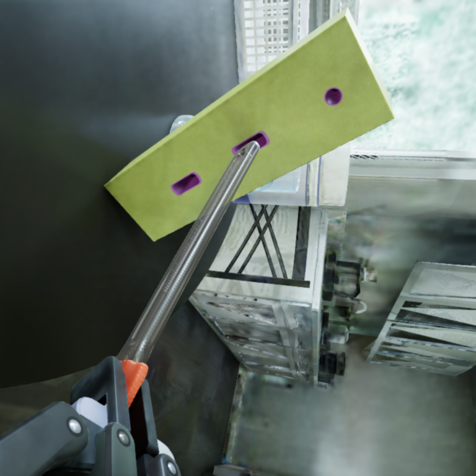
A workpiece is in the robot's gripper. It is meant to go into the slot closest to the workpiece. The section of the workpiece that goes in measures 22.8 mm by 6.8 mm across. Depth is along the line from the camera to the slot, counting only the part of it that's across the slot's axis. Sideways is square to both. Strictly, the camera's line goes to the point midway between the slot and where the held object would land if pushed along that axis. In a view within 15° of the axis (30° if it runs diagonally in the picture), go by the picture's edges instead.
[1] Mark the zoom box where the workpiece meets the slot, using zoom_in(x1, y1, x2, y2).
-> zoom_in(200, 110, 310, 220)
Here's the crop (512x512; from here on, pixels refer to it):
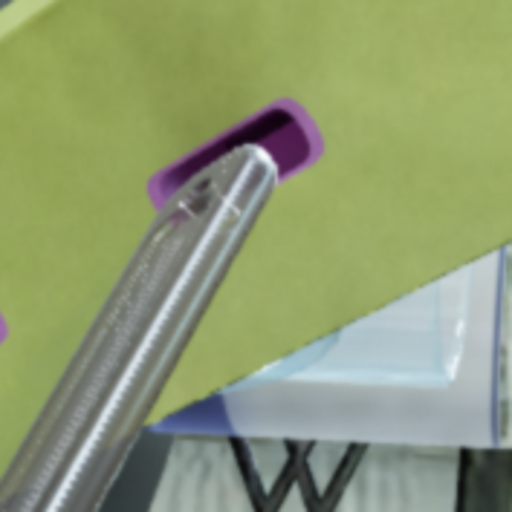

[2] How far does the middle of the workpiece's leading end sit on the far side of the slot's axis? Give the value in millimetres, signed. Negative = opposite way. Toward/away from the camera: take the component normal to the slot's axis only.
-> -0.5

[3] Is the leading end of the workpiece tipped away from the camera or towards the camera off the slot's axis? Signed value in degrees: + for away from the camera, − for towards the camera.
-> -11

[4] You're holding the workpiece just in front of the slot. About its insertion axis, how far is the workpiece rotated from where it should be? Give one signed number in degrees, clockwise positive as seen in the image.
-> -4°
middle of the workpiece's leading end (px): (232, 170)
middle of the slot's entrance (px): (233, 168)
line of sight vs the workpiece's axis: 37 degrees
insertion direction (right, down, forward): [0.25, -0.58, 0.77]
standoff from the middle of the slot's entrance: 2.1 mm
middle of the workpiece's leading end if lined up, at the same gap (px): (230, 173)
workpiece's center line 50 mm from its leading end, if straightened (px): (145, 318)
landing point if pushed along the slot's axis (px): (235, 165)
